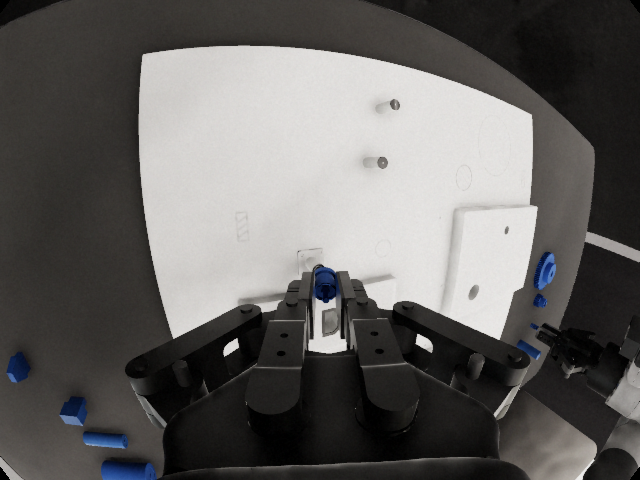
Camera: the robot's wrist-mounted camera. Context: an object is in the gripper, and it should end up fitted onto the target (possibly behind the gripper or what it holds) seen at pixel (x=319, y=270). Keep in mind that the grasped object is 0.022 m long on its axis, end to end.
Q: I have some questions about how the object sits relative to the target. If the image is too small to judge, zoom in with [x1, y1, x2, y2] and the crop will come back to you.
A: [280, 240, 380, 340]
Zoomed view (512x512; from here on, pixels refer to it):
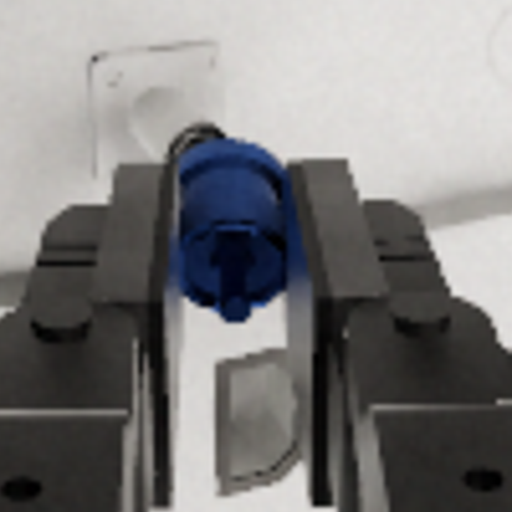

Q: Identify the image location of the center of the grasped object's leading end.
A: [228, 187]

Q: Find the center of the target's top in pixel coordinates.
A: [200, 158]

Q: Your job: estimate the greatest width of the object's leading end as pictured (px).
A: 123 px

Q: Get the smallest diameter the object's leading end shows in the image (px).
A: 99 px

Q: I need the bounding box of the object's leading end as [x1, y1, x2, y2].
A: [166, 136, 289, 235]

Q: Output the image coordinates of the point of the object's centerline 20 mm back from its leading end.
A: [232, 298]

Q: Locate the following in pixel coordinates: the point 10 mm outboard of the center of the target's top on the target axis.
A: [230, 189]

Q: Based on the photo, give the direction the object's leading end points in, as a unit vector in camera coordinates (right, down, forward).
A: [-0.01, -0.48, 0.88]

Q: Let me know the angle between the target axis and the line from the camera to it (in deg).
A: 29°

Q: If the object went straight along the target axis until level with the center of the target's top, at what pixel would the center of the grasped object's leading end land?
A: [216, 174]

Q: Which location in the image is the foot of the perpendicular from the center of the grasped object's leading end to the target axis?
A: [212, 170]

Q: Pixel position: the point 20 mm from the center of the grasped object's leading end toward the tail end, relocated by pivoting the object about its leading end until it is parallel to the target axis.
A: [296, 257]

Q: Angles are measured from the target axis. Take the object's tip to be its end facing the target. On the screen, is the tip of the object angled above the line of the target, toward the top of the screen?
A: Yes

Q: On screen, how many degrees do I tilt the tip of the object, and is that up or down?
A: 13°, down

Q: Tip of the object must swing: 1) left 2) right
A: 1

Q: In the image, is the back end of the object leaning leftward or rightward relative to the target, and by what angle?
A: Leftward, 19°

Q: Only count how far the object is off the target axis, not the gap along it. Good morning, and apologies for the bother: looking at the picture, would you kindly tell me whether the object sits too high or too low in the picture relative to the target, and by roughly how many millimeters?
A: Too low, by 2.3 mm

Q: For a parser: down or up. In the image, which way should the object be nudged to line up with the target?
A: up

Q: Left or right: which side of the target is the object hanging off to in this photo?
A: right

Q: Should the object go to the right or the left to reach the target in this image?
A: The left
